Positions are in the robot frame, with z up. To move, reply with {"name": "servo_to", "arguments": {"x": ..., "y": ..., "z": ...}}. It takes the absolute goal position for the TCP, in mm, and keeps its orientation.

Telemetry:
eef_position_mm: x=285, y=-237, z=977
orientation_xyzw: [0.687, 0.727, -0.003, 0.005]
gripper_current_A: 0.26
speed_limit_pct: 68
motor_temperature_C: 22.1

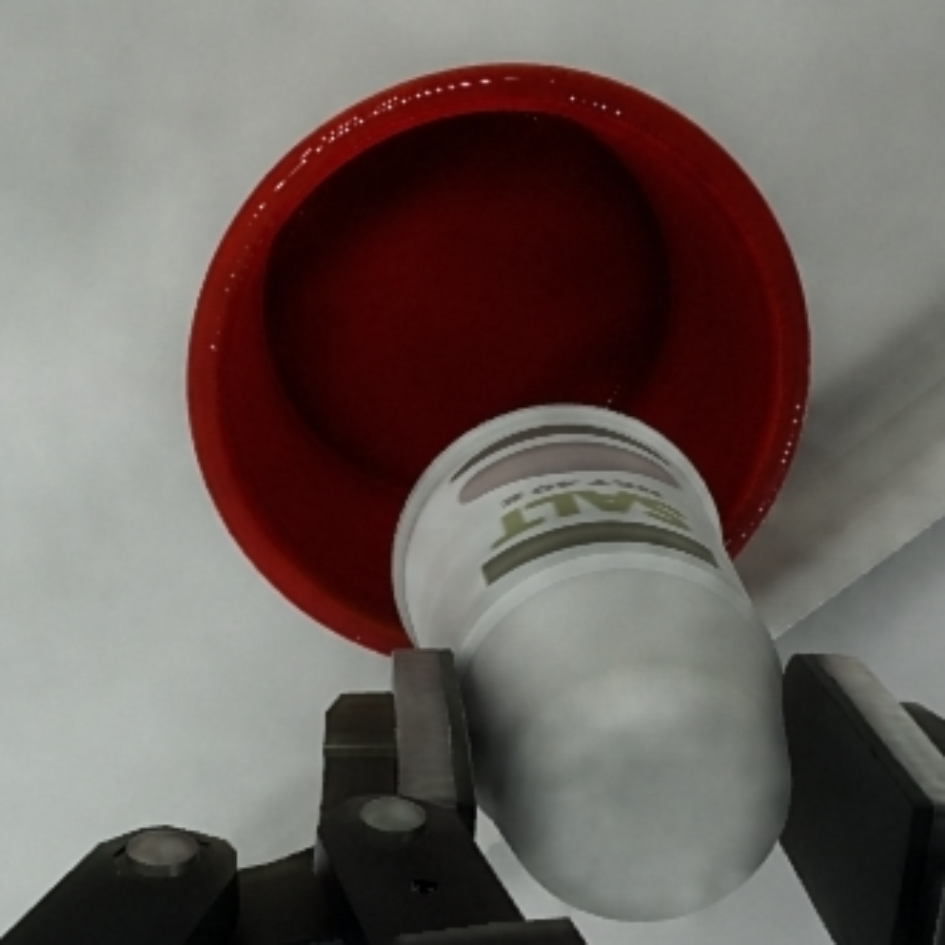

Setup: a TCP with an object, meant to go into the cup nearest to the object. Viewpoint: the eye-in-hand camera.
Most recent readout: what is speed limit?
68%

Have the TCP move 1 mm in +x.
{"name": "servo_to", "arguments": {"x": 286, "y": -237, "z": 977}}
